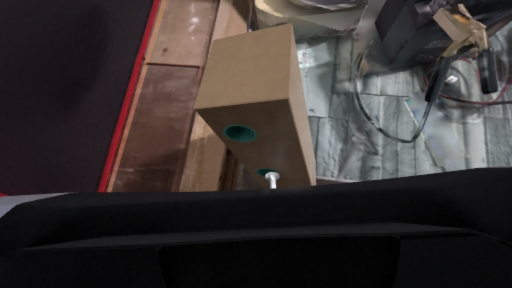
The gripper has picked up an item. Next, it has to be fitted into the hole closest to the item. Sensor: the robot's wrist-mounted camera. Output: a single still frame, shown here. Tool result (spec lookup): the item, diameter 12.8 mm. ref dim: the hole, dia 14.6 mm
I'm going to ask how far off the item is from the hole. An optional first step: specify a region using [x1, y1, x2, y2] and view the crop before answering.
[220, 130, 320, 230]
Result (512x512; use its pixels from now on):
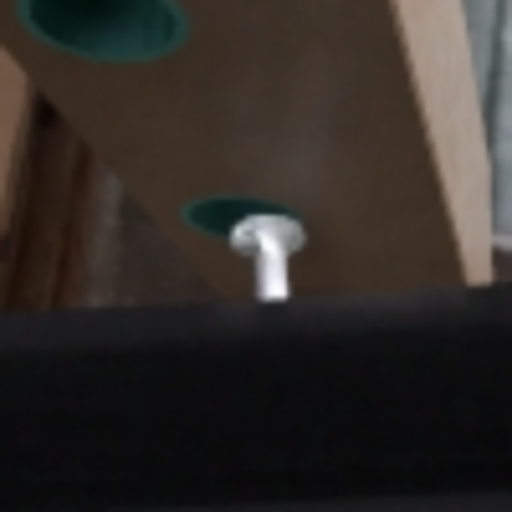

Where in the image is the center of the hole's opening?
(241, 219)

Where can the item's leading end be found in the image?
(267, 232)

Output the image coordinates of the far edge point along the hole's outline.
(240, 237)

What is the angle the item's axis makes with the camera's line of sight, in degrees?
62

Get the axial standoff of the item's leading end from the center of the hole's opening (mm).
2

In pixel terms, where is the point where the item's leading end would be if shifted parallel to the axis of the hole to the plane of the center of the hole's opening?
(268, 219)

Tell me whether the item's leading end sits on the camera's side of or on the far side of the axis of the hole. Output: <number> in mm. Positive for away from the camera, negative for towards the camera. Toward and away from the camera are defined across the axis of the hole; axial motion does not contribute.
-1

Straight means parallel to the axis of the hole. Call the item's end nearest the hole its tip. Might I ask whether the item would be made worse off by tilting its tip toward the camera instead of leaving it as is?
No

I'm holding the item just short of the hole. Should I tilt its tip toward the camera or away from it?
Toward the camera.

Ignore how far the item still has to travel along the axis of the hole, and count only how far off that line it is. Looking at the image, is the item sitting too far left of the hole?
No

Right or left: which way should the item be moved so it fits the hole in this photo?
left
